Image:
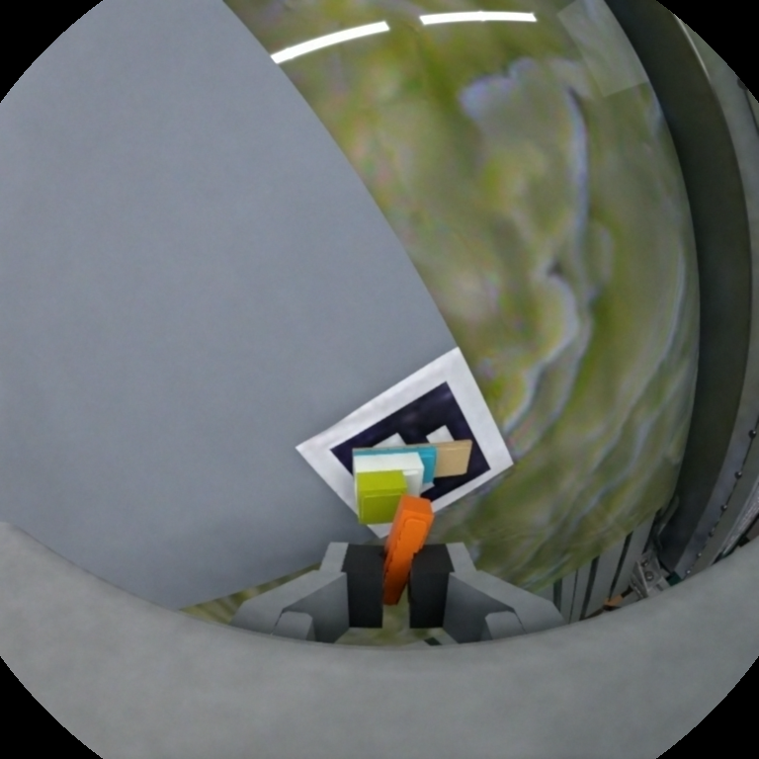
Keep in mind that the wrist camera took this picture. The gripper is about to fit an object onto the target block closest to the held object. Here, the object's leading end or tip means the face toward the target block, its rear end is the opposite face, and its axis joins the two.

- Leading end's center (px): [399, 543]
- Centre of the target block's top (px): [383, 510]
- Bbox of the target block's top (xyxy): [362, 493, 405, 526]
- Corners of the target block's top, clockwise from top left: [362, 496], [405, 493], [402, 522], [362, 526]
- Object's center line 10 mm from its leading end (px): [400, 563]
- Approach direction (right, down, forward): [-0.13, -0.37, 0.92]
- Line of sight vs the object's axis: 33.6°
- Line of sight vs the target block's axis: 45.6°
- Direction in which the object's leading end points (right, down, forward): [0.04, -0.08, 1.00]
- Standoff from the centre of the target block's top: 16.5 mm
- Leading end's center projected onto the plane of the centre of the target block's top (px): [390, 505]
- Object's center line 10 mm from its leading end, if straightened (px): [406, 571]

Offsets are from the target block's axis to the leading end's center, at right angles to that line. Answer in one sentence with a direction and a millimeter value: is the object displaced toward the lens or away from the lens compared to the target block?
It is displaced 1.6 mm toward the lens.

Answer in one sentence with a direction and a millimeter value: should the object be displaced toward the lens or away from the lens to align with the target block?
It should be displaced 1.6 mm away from the lens.

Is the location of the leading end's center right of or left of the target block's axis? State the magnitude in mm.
2.6 mm right

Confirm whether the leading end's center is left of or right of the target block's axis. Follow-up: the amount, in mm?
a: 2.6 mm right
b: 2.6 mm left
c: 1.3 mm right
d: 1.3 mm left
a

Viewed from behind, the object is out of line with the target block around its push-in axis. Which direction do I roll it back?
Counterclockwise

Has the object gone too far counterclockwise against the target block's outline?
No

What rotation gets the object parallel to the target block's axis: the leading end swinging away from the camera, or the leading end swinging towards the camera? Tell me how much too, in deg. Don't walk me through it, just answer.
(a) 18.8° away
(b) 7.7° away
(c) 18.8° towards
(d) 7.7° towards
c

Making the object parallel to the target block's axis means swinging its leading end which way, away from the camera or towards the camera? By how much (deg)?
18.8° towards

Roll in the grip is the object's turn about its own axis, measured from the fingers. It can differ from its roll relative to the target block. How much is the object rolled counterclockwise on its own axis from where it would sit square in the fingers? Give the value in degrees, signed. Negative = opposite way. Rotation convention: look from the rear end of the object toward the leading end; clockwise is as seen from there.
-15.1

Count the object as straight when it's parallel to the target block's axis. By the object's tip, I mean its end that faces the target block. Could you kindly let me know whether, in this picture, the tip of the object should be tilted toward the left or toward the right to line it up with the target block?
The tip should be tilted toward the left.

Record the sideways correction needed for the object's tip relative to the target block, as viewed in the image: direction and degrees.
Left, 6.7°
